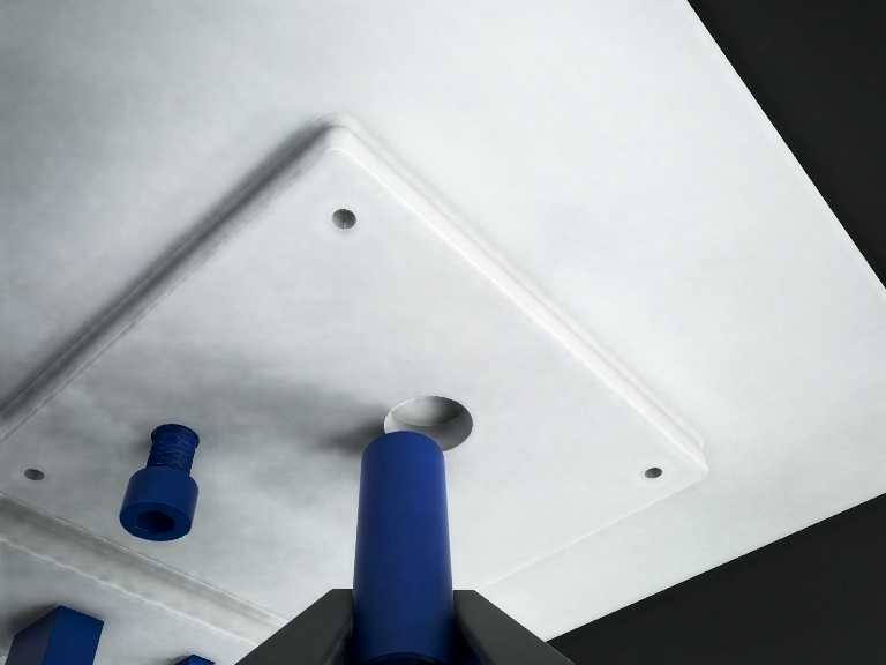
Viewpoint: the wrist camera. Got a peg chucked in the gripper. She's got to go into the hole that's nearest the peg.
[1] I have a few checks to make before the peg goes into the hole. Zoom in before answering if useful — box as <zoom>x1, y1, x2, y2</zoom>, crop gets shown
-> <zoom>230, 275, 620, 665</zoom>
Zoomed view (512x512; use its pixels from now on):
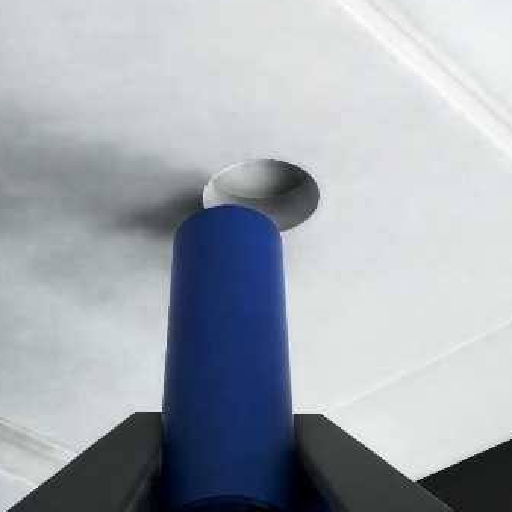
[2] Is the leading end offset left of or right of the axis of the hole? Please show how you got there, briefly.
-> Leading end at (227, 245), hole at (261, 199)
Gap along the axis ≈ 6.5 mm
Pushed straight in, it lands at (227, 211)
Its miss has a component of 34.1 px left
Scale that way ≈ 6.65 px/mm
Offset = 34.1 / 6.65 = 5.1 mm
Answer: Left
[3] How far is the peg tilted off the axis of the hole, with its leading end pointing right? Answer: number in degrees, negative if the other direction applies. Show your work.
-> Leading end at (227, 245)
30 mm back along its center line: (227, 407)
If it were straight, that would be at (230, 434)
The difference has a component of 1.6 px left
At about 8.01 px/mm, that's 1.6 / 8.01 = 0.2 mm
Its tail end leans asin(0.2 / 30) = 0° that way
Answer: 0
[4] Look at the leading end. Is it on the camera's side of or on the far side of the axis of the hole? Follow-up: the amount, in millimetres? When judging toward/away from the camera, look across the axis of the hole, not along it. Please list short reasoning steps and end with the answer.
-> Leading end at (227, 245), hole at (261, 199)
Gap along the axis ≈ 6.5 mm
Pushed straight in, it lands at (227, 211)
Its miss has a component of 11.2 px away from the camera
Scale that way ≈ 4.32 px/mm
Offset = 11.2 / 4.32 = 2.6 mm
Answer: 2.6 mm to the far side
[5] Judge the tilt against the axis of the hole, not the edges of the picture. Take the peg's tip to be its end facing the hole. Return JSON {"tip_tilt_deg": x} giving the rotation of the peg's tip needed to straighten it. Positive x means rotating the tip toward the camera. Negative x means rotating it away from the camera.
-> {"tip_tilt_deg": 11}
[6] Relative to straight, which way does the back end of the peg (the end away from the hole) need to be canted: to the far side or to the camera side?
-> Far side
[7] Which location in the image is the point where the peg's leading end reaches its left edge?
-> (172, 247)
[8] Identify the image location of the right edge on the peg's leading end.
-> (282, 243)
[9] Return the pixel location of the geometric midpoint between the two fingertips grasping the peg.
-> (239, 437)
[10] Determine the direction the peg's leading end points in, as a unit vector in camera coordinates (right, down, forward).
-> [-0.04, -0.53, 0.84]
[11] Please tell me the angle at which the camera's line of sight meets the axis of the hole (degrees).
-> 50
